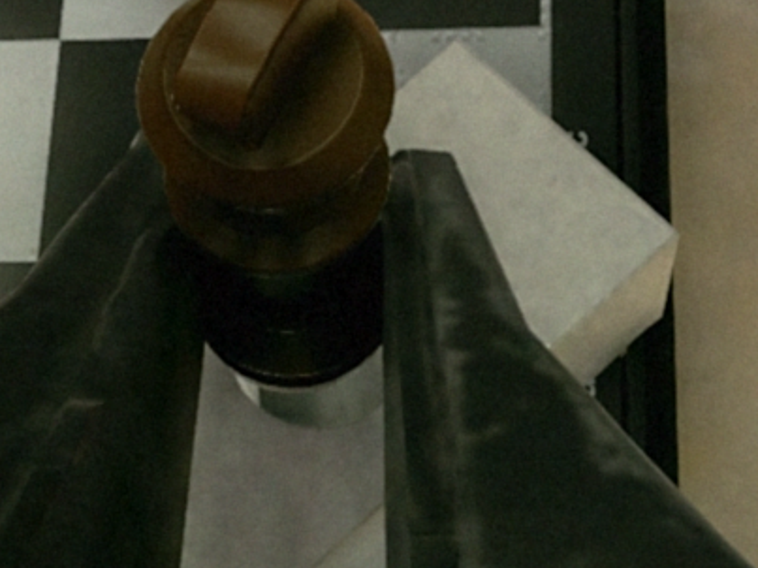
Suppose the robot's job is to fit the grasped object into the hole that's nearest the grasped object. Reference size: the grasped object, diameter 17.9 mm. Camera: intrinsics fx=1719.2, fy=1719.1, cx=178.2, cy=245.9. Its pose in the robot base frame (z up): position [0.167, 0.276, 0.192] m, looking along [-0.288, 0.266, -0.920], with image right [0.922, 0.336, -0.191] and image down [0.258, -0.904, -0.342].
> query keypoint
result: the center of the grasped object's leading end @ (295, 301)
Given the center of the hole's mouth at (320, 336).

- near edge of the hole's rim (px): (354, 421)
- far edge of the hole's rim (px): (287, 254)
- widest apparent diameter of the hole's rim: 188 px
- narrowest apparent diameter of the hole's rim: 178 px
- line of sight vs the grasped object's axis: 19 deg
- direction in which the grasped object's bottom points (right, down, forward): [0.11, 0.35, 0.93]
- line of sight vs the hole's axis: 18 deg
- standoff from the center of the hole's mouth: 2.7 cm
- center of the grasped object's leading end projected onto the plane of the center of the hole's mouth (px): (329, 383)
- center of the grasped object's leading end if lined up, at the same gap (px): (285, 248)
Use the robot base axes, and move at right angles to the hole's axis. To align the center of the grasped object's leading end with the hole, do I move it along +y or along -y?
+y
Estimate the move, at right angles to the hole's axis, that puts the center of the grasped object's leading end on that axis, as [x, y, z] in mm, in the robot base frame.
[-2.5, 4.6, 0.0]
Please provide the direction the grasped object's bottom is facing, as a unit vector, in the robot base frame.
[-0.08, -0.03, -1.00]
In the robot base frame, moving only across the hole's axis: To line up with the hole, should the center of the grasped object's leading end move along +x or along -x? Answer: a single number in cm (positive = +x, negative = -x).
-0.2
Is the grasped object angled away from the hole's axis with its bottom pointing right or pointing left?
left
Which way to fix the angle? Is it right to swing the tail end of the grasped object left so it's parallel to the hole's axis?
yes
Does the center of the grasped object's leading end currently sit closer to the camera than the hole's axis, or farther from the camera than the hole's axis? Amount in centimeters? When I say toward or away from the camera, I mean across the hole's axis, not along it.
closer, 0.5 cm
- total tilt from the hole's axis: 5 deg
